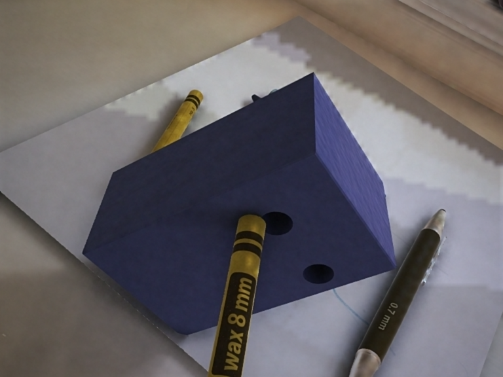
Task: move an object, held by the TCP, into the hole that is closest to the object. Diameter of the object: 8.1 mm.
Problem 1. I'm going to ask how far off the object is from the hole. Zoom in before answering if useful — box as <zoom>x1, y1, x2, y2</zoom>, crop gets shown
<zoom>180, 160, 330, 310</zoom>
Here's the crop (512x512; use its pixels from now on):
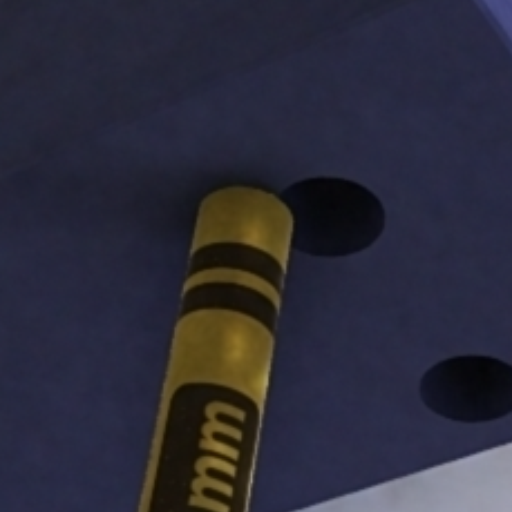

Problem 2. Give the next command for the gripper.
Tilt the object's tail end 4° right and 7° closer to the camera, pivoting on its leading end. Move the object 7 mm right. Then guide it straight in.

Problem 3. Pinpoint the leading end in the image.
(246, 213)

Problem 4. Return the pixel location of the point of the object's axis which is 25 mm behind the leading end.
(200, 469)

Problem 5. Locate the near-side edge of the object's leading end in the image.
(247, 184)

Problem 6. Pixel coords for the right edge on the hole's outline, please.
(385, 221)

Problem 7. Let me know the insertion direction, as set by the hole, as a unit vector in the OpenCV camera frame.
[0.07, -0.67, 0.74]

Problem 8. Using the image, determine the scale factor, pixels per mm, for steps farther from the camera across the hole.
8.1

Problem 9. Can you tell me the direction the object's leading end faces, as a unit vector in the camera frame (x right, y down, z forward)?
[0.14, -0.75, 0.64]

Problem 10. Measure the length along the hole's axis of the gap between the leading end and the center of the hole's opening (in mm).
1 mm

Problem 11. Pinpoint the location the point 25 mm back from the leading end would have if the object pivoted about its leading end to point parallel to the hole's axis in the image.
(225, 448)

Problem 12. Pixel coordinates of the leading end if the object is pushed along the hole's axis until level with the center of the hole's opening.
(247, 207)
